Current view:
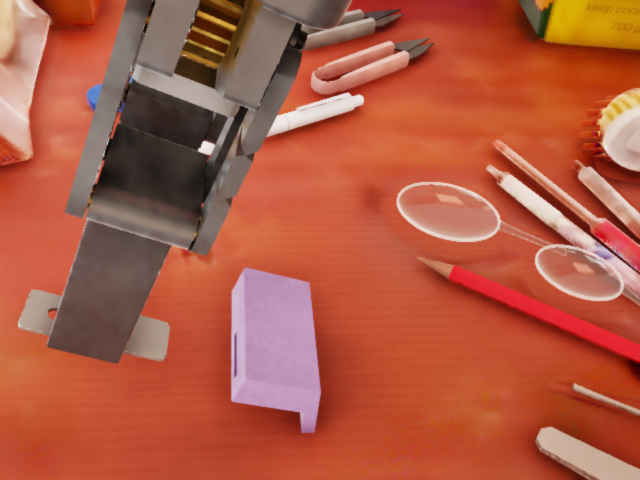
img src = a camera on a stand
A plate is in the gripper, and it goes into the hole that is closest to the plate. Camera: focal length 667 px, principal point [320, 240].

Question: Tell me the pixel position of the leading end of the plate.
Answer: [167, 342]
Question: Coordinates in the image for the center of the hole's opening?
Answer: [235, 354]
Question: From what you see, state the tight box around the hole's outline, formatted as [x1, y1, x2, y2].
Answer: [234, 331, 236, 378]
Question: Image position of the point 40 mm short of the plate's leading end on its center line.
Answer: [49, 313]
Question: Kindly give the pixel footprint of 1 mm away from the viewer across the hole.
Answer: 0.7
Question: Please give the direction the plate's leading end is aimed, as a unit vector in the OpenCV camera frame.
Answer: [0.91, 0.28, 0.32]
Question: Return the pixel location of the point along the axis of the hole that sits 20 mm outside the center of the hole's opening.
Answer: [182, 344]
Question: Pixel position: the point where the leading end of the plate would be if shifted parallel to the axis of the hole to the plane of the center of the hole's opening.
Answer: [237, 355]
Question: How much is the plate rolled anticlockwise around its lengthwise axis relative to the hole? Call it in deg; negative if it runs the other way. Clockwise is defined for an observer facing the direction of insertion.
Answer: +6.3
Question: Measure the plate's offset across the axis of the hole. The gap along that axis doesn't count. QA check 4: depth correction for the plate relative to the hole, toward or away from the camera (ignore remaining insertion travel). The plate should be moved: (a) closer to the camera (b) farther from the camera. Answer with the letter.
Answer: b
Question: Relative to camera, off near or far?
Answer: Near
